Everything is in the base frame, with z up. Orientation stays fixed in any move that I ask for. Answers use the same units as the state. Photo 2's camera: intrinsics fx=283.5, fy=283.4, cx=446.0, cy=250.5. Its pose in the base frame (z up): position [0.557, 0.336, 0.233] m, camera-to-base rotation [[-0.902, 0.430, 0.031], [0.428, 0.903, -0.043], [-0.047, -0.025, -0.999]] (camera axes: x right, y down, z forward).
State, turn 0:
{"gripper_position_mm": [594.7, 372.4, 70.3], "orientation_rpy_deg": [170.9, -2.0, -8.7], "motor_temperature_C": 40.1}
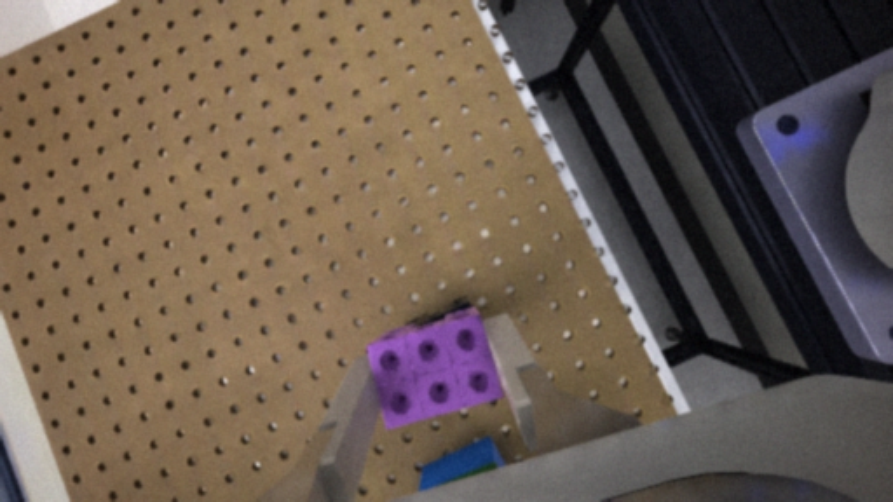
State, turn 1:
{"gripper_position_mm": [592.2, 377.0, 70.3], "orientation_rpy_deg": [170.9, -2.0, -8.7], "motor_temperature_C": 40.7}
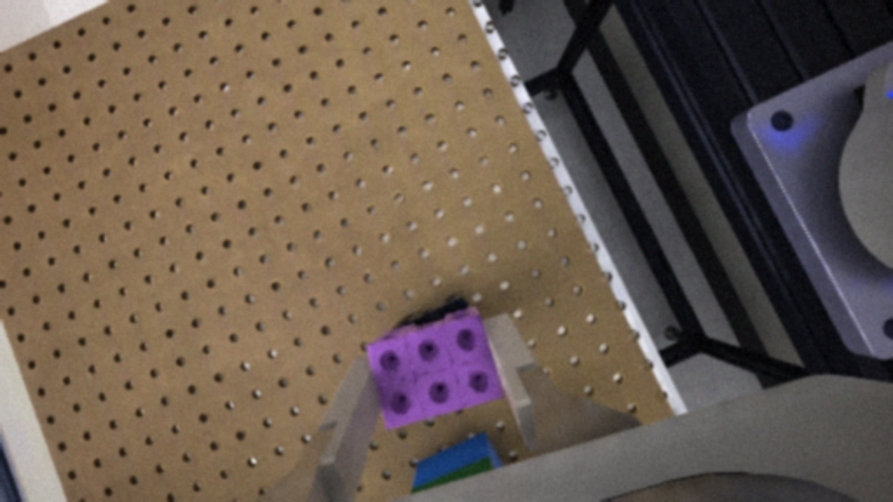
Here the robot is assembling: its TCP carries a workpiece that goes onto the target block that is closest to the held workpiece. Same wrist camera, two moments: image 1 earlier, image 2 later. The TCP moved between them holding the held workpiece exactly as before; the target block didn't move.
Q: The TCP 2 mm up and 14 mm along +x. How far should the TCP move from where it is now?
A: [14.0, 0.0, 2.0]

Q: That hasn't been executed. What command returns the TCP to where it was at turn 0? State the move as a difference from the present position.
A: [2.5, -4.6, 0.0]

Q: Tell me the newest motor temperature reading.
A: 40.7 C
